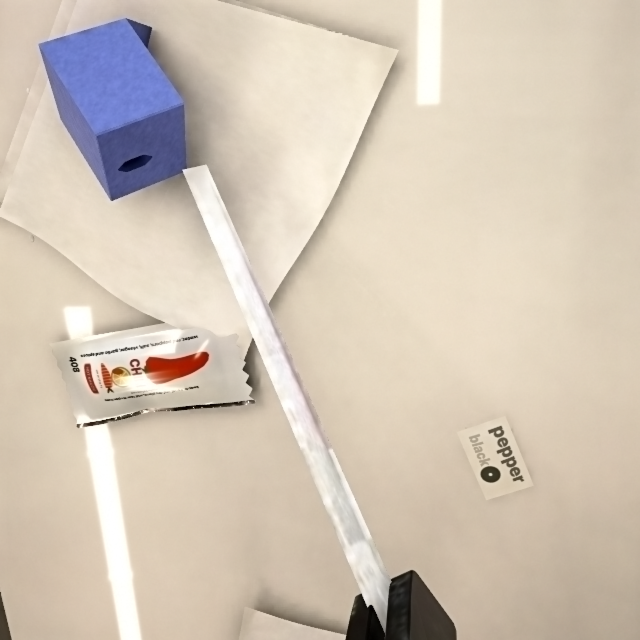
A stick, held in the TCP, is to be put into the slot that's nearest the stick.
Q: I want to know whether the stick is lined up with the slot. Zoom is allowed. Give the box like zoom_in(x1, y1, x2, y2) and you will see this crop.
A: zoom_in(80, 50, 280, 250)
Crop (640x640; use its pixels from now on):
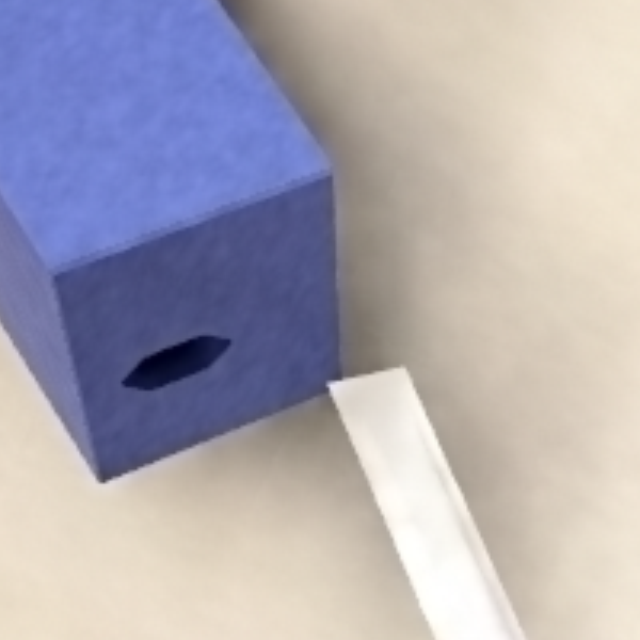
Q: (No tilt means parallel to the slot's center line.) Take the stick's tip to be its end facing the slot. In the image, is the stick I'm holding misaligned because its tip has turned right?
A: Yes
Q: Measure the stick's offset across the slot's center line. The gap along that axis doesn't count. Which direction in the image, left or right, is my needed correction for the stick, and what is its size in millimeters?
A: Left, 16.0 mm
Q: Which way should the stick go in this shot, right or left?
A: It should go left.
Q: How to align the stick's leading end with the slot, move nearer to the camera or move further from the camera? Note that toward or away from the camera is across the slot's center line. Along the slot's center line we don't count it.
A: Nearer
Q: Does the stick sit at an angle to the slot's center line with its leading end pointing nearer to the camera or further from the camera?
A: Further
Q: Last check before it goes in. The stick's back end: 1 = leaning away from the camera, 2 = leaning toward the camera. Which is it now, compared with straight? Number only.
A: 2
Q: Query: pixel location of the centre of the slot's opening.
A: (177, 362)
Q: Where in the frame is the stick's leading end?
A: (366, 375)
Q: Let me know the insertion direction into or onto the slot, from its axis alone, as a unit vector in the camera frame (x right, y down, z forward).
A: [-0.55, -0.80, 0.26]
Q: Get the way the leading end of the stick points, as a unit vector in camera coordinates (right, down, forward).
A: [-0.40, -0.84, 0.36]
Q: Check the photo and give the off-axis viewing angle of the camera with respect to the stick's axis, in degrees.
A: 52
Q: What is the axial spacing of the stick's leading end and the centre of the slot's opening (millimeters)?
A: 11.3
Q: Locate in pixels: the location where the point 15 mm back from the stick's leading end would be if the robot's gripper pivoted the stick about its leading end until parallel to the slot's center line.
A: (437, 480)
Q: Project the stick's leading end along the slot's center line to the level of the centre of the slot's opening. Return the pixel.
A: (315, 299)
